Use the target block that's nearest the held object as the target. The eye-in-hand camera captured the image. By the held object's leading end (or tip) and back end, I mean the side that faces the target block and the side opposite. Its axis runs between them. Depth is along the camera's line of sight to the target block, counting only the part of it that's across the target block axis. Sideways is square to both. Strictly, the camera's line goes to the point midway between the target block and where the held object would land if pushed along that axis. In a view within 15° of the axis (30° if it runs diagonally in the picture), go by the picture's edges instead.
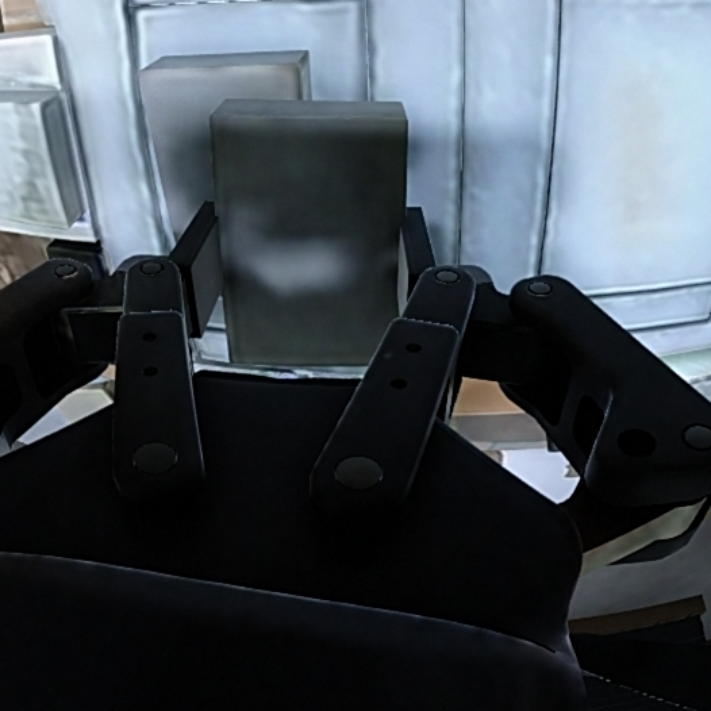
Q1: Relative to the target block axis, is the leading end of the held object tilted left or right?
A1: Left

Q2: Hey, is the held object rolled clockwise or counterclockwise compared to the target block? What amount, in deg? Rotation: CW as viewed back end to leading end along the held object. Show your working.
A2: Across its leading end, its midline runs from [230, 224] to [401, 228]
Matched to the target block, that would run from [230, 228] to [401, 224]
So it's rolled about 3° clockwise
So: Clockwise, 3 degrees

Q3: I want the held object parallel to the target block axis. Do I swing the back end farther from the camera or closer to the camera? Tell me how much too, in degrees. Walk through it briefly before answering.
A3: If it were straight, the held object would be seen about 34° from end-on
It's seen about 27° from end-on
Its back end leans 34 - 27 = 7° closer to the camera, so its leading end points farther from the camera
So: Farther, 7 degrees

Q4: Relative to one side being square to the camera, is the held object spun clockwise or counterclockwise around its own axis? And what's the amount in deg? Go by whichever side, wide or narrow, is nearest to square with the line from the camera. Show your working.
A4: Across its leading end, its midline runs from [230, 224] to [401, 228]
Square to the camera, that would run from [230, 213] to [399, 239]
So it's rolled about 9° counterclockwise
So: Counterclockwise, 9 degrees

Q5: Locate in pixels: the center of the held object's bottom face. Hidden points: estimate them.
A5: [314, 227]

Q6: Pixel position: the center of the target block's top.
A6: [230, 190]

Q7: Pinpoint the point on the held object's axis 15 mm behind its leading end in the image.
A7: [311, 252]

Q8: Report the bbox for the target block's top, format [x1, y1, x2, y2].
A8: [137, 63, 319, 297]

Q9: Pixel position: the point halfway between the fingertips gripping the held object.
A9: [314, 232]

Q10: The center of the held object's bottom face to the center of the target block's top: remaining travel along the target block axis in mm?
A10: 11.7 mm

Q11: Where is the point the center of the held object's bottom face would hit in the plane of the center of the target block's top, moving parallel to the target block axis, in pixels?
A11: [321, 208]
